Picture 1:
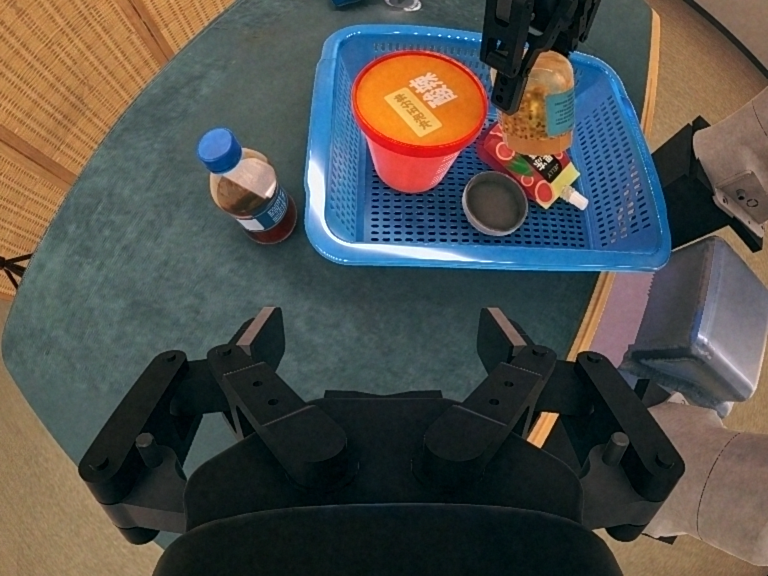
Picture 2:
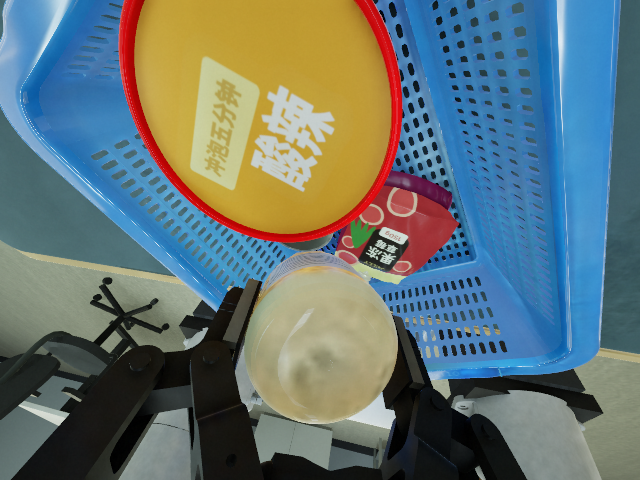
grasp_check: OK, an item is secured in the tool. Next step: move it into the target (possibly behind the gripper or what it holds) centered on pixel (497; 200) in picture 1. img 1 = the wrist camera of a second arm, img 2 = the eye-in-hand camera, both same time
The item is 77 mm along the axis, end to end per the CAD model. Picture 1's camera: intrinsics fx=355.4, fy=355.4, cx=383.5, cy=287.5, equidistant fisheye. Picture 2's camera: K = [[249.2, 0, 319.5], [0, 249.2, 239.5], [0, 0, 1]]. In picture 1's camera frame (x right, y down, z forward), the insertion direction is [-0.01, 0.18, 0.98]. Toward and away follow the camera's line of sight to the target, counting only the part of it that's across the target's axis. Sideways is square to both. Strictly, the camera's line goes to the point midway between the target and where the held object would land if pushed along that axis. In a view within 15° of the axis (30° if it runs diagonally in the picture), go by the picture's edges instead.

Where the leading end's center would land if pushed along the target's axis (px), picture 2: [330, 229]
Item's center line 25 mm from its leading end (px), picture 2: [315, 310]
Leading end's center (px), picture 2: [312, 295]
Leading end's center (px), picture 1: [537, 138]
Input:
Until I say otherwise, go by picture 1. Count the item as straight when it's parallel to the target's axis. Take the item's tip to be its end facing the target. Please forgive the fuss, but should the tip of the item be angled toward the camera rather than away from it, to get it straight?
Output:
No
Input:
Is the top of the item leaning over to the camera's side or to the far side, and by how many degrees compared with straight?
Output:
To the far side, 14 degrees.
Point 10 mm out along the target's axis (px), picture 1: [500, 196]
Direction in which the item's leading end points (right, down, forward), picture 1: [0.29, 0.63, 0.72]
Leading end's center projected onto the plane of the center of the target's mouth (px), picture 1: [509, 179]
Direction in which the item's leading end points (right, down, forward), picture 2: [-0.10, -0.13, 0.99]
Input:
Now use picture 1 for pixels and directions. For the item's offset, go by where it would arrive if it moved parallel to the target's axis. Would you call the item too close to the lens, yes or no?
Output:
No
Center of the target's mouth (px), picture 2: [298, 223]
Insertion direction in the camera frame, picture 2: [0.20, -0.61, 0.77]
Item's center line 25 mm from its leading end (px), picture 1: [535, 112]
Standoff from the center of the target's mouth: 80 mm
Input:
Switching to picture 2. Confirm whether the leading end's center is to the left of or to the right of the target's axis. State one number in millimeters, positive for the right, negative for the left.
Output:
31
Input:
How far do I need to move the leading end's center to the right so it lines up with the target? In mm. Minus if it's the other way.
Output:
-31
